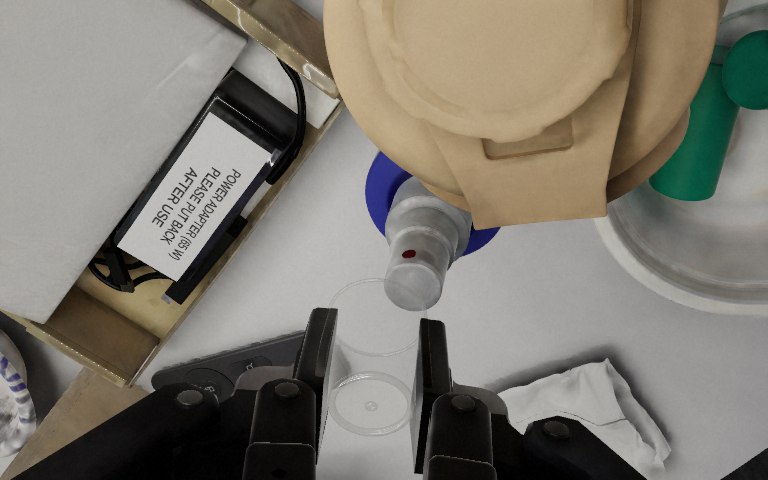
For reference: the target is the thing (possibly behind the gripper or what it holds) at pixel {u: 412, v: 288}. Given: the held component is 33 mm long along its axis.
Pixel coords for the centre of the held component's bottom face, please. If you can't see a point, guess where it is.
(377, 317)
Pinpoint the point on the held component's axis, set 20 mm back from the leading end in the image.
(373, 368)
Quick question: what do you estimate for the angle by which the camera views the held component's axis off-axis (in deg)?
40
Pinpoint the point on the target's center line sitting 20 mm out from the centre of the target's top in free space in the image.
(401, 331)
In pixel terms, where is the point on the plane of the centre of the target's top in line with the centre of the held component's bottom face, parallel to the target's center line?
(389, 279)
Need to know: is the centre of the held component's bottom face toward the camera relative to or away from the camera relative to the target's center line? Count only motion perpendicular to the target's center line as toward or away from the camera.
Toward
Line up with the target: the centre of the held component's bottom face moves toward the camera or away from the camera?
Away
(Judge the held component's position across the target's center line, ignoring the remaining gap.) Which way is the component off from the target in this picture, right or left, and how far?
Left, 7.3 mm
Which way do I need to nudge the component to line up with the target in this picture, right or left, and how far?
Right, 7.3 mm
